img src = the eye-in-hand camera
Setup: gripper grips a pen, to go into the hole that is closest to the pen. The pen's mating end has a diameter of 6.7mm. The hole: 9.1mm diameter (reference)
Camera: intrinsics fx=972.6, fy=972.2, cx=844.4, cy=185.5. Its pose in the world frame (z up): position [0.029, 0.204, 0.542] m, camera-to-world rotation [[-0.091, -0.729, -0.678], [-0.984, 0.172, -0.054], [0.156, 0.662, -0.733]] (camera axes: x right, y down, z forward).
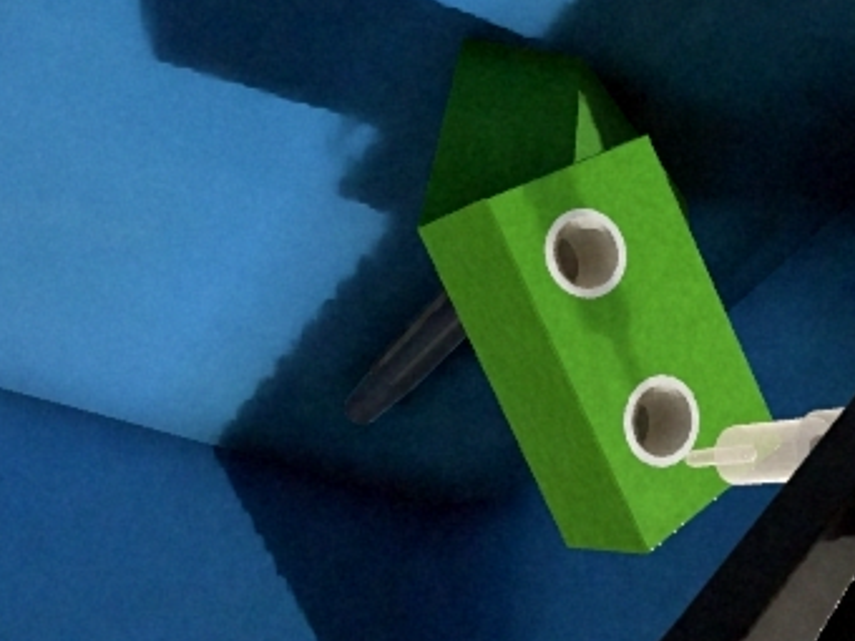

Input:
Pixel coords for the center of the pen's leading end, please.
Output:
(688, 458)
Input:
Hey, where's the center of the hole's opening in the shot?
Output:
(662, 420)
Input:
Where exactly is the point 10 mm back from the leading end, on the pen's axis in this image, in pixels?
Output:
(742, 454)
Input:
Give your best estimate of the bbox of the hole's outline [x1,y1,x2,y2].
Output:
[631, 384, 692, 457]
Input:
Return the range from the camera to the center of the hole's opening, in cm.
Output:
13.0 cm
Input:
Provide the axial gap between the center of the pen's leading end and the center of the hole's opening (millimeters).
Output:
3
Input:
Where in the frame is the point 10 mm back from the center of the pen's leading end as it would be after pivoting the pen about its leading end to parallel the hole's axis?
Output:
(737, 457)
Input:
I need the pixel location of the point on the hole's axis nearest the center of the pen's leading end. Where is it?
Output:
(675, 419)
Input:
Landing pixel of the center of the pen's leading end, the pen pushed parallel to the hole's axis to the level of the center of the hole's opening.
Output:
(674, 459)
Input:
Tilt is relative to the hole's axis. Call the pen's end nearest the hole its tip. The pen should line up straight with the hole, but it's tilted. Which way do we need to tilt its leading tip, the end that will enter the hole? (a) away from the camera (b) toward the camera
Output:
a
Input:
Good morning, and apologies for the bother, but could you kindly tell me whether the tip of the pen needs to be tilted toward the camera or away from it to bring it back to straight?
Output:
Away
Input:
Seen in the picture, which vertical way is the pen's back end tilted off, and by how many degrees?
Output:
Up, 2°
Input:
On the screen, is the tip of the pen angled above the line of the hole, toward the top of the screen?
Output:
No
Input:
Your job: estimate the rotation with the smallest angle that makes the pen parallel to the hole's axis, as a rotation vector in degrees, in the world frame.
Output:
[-3, -1, 3]
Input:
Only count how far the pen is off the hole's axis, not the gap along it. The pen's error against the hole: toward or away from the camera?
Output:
Away
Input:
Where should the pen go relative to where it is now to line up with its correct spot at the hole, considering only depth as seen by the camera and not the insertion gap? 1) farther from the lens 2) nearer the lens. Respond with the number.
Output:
2
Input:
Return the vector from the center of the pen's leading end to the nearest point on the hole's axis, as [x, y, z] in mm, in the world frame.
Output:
[3.8, 0.6, -3.5]
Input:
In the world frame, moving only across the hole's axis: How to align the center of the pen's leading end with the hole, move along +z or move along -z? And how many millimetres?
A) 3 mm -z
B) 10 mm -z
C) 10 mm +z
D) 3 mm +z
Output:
A
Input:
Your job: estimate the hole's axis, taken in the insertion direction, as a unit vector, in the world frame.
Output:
[-0.55, 0.69, -0.47]
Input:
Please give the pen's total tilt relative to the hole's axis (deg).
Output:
5
